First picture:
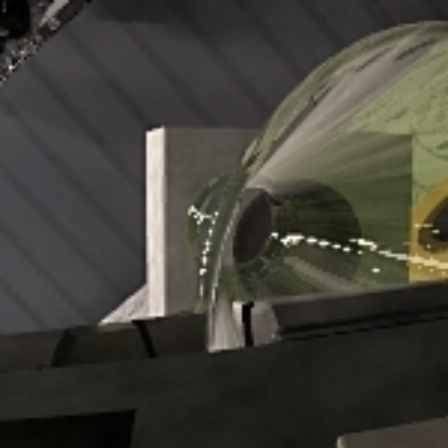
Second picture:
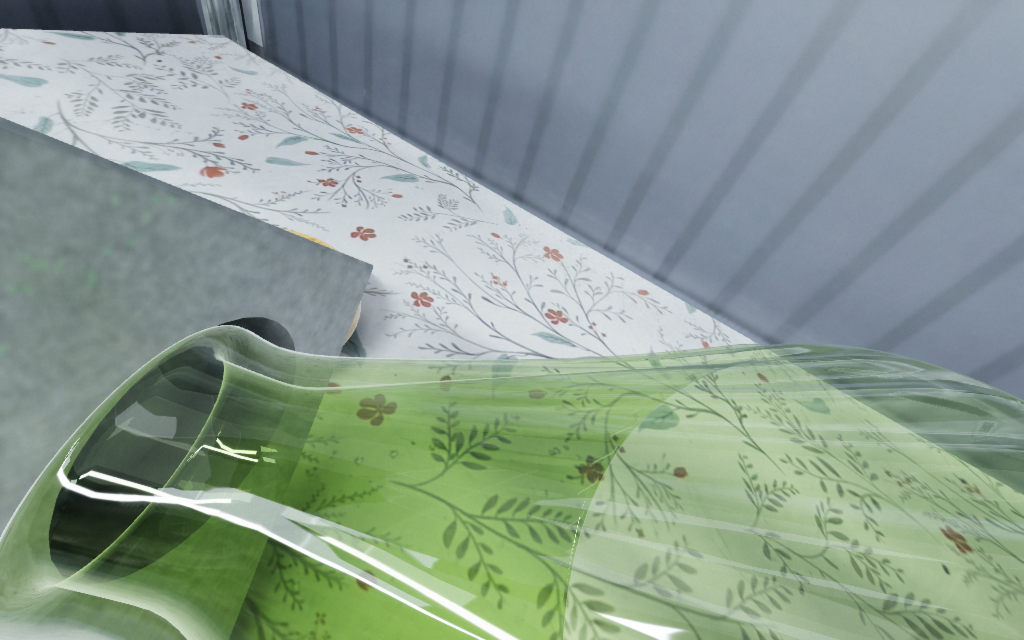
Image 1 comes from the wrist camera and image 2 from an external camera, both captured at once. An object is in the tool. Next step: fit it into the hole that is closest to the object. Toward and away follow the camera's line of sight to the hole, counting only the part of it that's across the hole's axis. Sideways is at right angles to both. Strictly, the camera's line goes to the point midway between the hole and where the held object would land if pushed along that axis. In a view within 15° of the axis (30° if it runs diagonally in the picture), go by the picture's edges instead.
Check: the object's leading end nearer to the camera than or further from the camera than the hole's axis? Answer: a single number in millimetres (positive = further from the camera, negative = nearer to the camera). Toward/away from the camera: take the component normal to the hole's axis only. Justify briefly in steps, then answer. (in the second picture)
The second picture: leading end at [143, 453], hole at [210, 436]
The first picture: leading end at [235, 224], hole at [299, 247]
Let g be the gap along the axis, d the offset away from the second picture's camera, and s the offset downward in the second picture
s ≈ 4.3 mm
In the second picture it looks -4.0 mm out along the axis: 0.88 g + 0.48 d - 0.01 s = -4.0
In the first picture it looks -18.6 mm out along the axis: 0.36 g + 0.92 d - 0.16 s = -18.6
Solving: g = 7.8 mm, d = -22.5 mm
Final answer: -22.5
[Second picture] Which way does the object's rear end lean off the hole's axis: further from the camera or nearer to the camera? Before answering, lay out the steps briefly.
If it were straight, the object would be seen about 57° from end-on
It's seen about 71° from end-on
Its rear end leans 71 - 57 = 14° further from the camera, so its leading end points nearer to the camera
Final answer: further
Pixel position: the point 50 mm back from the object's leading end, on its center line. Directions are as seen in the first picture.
[345, 264]
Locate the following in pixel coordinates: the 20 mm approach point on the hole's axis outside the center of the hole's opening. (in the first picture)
[324, 257]
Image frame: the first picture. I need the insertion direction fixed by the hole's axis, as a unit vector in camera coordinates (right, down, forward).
[-0.33, -0.12, 0.94]
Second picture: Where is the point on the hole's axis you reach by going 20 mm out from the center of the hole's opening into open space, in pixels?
[327, 482]
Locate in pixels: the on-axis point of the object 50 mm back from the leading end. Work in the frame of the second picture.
[557, 585]
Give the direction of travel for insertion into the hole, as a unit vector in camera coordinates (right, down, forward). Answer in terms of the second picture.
[-0.93, -0.36, 0.01]
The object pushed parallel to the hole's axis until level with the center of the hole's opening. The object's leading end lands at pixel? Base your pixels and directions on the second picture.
[73, 425]
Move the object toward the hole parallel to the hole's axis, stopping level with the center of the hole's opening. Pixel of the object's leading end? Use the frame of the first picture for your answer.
[228, 222]
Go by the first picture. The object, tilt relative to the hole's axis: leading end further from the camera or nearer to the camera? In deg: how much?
nearer, 14°
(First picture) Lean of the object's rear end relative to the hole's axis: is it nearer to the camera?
no
